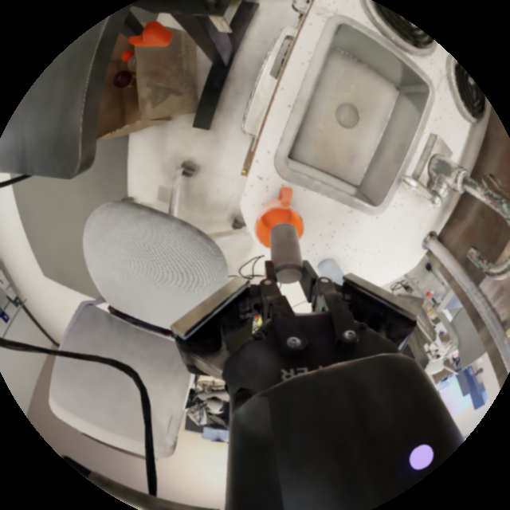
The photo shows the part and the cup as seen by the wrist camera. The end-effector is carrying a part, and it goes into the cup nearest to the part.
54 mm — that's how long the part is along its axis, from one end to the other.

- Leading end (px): (283, 231)
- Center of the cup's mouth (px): (279, 229)
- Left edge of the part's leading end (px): (270, 233)
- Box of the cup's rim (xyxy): [256, 208, 302, 248]
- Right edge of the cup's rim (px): (302, 224)
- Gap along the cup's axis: 25.8 mm
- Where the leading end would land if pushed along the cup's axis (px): (280, 219)
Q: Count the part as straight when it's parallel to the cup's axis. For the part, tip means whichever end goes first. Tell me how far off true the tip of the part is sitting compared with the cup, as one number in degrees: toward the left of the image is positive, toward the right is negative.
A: -4°
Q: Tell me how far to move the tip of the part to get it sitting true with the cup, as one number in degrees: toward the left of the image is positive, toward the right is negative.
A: 4°
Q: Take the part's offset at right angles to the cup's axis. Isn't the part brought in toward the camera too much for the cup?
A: Yes
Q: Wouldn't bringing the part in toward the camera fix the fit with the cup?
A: No
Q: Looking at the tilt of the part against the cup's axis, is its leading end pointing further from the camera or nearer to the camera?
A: Nearer
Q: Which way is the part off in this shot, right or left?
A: It's off to the right.
